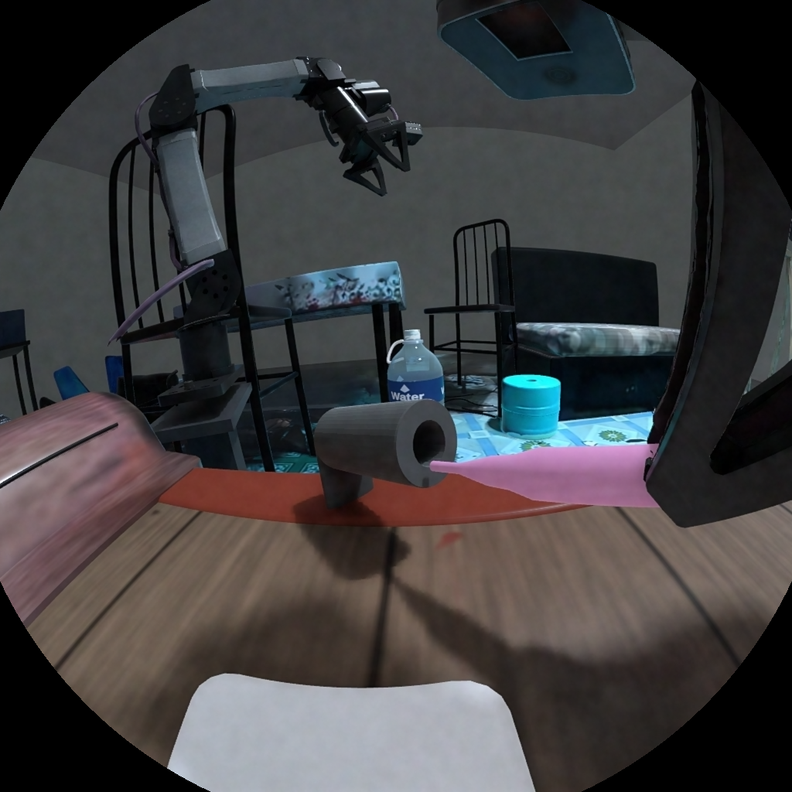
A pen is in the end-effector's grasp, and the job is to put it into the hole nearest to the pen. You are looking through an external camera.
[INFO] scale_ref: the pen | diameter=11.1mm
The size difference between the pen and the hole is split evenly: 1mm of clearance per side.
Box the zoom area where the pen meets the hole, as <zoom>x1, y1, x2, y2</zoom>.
<zoom>350, 340, 590, 580</zoom>
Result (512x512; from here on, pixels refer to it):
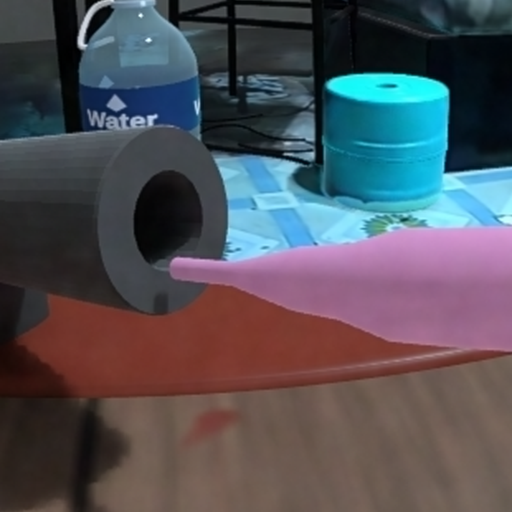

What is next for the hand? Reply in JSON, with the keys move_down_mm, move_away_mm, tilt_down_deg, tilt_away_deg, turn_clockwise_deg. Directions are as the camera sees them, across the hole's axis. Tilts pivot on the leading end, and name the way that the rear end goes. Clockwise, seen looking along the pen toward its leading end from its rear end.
{"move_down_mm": -6.0, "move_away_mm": 0.4, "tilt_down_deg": 1, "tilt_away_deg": 0, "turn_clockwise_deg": 0}

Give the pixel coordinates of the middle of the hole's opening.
(169, 220)

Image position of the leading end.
(176, 268)

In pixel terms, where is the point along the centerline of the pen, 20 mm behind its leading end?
(314, 279)

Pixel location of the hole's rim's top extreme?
(174, 170)

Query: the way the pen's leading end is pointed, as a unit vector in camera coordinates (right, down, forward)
[-0.64, 0.09, 0.76]

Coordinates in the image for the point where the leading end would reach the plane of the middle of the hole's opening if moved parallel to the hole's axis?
(164, 266)

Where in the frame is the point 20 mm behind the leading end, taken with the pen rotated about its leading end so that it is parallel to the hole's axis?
(315, 282)
